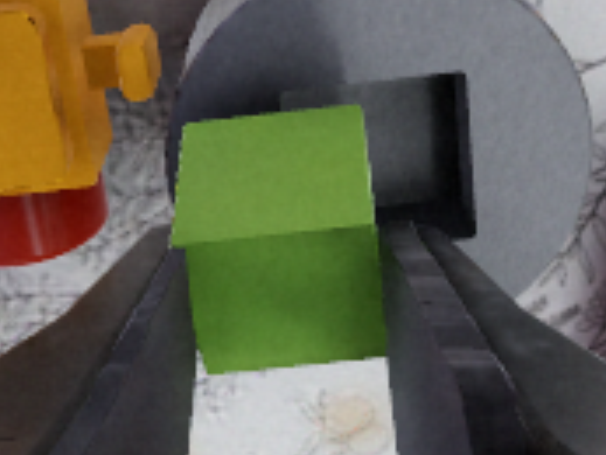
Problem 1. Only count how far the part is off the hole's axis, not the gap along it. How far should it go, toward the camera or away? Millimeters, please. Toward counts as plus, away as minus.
-2 mm
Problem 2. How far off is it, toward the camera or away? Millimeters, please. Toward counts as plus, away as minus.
+2 mm
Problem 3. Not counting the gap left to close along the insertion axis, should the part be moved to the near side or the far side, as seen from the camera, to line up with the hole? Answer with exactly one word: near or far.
far
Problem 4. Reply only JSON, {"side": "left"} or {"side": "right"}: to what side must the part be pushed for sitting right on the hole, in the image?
{"side": "right"}
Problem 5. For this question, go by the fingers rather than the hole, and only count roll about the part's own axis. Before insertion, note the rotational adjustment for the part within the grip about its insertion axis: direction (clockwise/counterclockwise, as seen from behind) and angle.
Clockwise, 7°
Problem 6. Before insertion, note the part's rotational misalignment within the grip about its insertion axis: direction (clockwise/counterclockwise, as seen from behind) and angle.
Counterclockwise, 7°
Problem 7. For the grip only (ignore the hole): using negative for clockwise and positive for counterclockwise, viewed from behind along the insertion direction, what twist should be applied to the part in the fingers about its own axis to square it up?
-7°
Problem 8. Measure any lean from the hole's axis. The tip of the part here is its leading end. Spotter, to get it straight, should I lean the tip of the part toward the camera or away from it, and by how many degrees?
Away from the camera, 16°
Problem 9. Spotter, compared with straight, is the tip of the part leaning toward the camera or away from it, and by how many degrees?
Toward the camera, 16°
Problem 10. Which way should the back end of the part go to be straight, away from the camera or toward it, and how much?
Toward the camera, 16 degrees.
